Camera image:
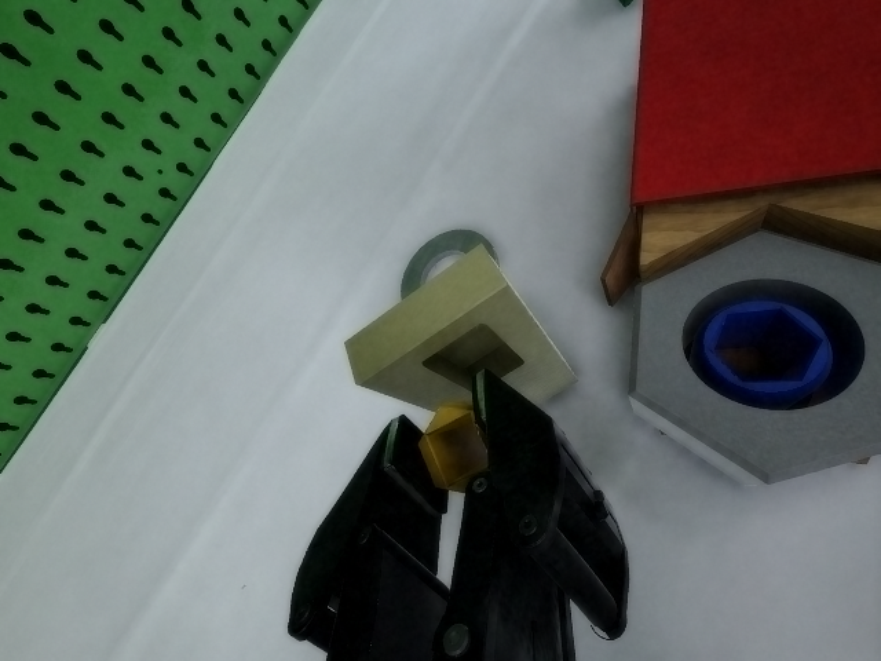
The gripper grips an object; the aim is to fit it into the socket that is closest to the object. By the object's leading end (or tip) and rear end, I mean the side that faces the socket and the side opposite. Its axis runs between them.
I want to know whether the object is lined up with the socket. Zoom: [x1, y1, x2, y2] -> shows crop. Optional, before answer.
[320, 240, 570, 490]
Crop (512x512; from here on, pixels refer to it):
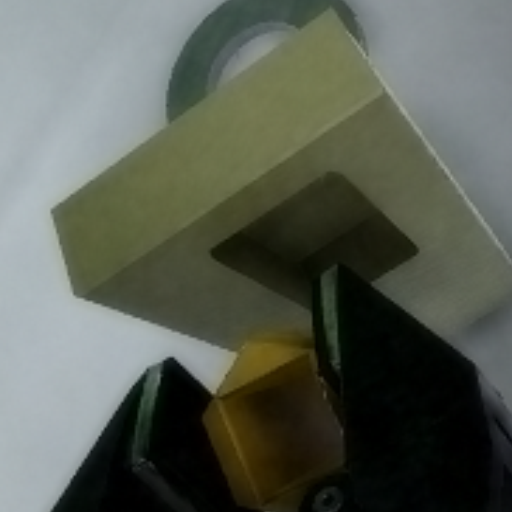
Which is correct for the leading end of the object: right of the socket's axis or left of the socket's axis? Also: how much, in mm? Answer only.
11 mm left
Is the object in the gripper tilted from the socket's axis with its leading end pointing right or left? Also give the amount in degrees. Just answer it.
0.2 degrees left
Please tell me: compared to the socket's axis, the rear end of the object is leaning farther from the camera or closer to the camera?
farther
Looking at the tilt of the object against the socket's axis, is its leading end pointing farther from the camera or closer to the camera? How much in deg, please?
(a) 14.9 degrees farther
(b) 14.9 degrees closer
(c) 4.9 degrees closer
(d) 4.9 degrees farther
b
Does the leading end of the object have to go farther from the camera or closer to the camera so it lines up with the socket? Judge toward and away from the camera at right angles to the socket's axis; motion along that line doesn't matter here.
farther
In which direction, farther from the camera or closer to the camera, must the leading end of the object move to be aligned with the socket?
farther
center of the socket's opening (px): (325,252)
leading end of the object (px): (297,329)
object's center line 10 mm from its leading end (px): (321,381)
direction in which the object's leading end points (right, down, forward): [-0.41, -0.86, 0.31]
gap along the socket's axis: 14 mm
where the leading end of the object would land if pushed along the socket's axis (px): (269,268)
